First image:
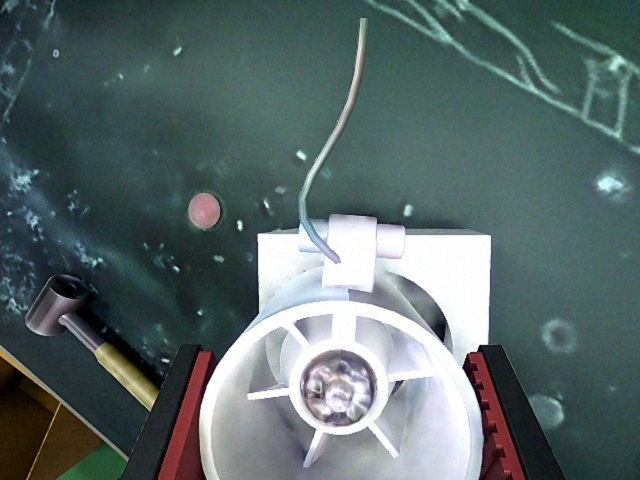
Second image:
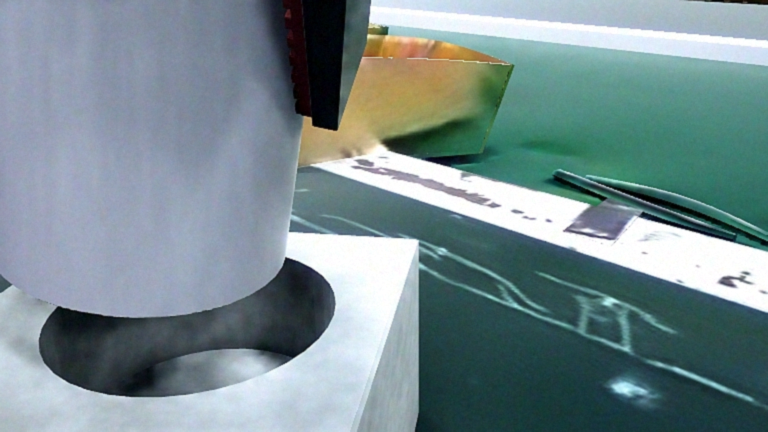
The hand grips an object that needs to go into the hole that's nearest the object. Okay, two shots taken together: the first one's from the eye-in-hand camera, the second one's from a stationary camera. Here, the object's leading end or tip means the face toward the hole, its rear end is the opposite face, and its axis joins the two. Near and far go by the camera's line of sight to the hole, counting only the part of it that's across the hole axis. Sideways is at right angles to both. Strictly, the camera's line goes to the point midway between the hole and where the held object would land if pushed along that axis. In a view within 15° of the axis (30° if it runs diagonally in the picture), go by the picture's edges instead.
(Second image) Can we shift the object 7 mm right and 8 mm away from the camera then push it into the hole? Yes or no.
No. That move goes the wrong way. Swing the object's rear end 9° left and 5° away from the camera, pivoting on its leading end. Shift the object 7 mm right and 8 mm towards the camera. Then slide it straight in.
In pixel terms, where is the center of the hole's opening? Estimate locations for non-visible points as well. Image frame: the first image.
(371,345)
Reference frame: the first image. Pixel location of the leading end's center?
(338,344)
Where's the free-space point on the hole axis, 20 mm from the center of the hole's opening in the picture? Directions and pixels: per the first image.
(365,367)
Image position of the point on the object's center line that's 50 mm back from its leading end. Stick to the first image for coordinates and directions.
(338,427)
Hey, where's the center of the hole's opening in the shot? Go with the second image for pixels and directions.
(193,310)
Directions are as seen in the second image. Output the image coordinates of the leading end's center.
(147,242)
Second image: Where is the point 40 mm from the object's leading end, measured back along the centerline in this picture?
(153,45)
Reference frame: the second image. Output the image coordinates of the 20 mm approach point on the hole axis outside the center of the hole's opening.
(181,218)
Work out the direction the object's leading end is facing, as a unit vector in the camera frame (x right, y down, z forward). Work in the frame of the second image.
[-0.16, 0.90, 0.40]
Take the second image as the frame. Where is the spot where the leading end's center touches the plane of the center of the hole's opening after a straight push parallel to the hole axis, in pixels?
(156,297)
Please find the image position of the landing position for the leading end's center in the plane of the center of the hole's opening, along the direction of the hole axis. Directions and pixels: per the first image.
(344,333)
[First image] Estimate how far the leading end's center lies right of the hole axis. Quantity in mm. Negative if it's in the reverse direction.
-11
